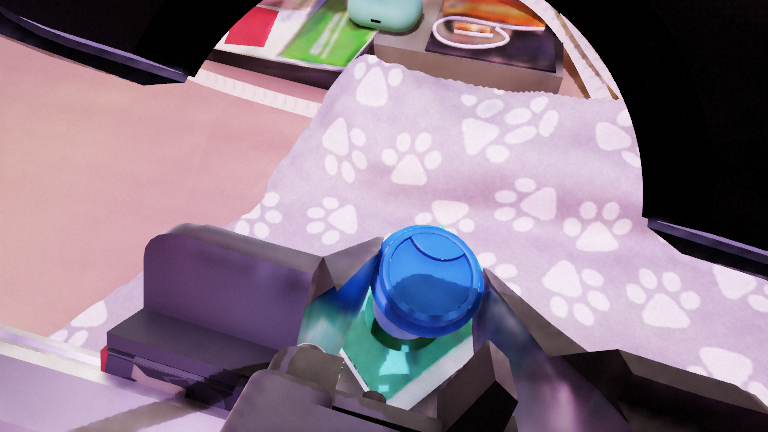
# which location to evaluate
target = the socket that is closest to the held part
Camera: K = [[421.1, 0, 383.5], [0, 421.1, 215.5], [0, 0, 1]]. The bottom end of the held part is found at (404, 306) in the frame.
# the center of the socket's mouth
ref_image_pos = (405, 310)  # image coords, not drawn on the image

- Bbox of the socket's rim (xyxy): [365, 274, 445, 351]
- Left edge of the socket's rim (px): (364, 313)
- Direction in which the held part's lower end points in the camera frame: [-0.15, 0.44, 0.88]
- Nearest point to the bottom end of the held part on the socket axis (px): (404, 306)
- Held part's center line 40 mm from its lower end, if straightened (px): (401, 260)
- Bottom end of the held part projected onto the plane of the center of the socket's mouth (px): (405, 310)

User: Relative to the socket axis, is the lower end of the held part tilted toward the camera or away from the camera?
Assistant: Away

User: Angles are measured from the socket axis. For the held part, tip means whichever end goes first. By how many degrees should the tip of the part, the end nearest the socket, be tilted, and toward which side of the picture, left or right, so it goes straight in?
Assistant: 12° to the right

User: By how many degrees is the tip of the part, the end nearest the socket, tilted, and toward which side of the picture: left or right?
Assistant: 12° to the left
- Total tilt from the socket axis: 15 deg
